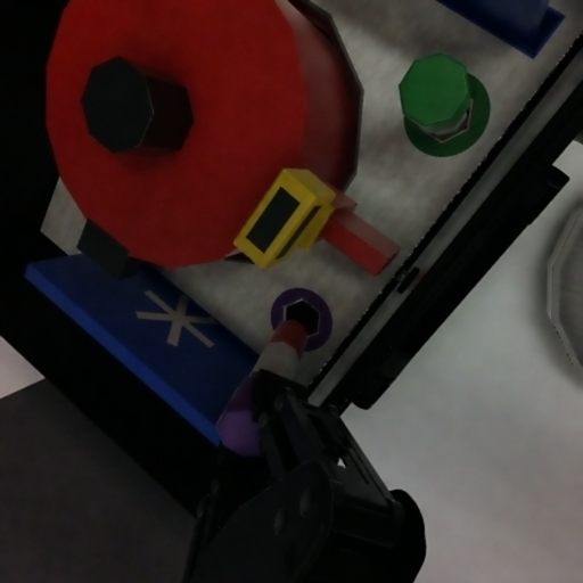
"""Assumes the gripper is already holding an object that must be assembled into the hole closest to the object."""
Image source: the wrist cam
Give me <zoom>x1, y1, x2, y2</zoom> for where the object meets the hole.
<zoom>230, 250, 350, 370</zoom>
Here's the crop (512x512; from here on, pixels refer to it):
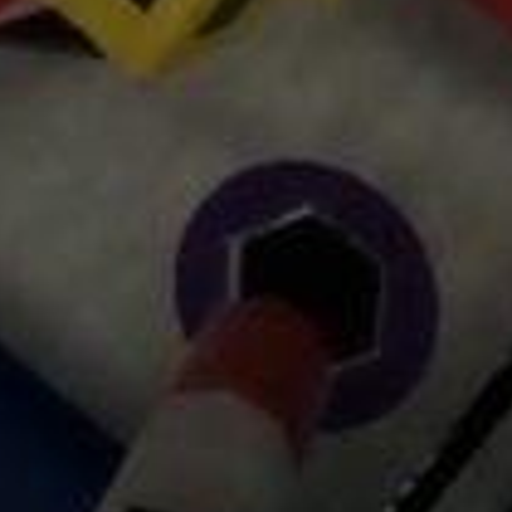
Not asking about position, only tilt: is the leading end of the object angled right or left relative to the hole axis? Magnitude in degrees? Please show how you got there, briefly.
Leading end at (279,327)
30 mm back along its center line: (220,451)
If it were straight, that would be at (173,412)
The difference has a component of 45.0 px right
At about 9.06 px/mm, that's 45.0 / 9.06 = 5.0 mm
Its rear end leans asin(5.0 / 30) = 10° that way, so its leading end points left
So: left, 10 degrees
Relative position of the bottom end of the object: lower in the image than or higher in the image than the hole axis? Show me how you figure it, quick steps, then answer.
Leading end at (279,327), hole at (303,298)
Gap along the axis ≈ 2.1 mm
Pushed straight in, it lands at (286,321)
Its miss has a component of 25.1 px down in the image
Scale that way ≈ 8.18 px/mm
Offset = 25.1 / 8.18 = 3.1 mm
So: lower
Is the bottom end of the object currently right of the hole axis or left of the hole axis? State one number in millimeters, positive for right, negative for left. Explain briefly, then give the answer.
Leading end at (279,327), hole at (303,298)
Gap along the axis ≈ 2.1 mm
Pushed straight in, it lands at (286,321)
Its miss has a component of 17.2 px left
Scale that way ≈ 8.06 px/mm
Offset = 17.2 / 8.06 = 2.1 mm
So: -2.1
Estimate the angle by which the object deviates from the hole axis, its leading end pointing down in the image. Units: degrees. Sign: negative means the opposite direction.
-7
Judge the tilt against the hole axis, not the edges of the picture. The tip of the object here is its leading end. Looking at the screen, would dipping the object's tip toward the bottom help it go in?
Yes
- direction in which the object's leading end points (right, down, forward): [0.21, -0.35, 0.91]
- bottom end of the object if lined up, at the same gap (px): (296,304)
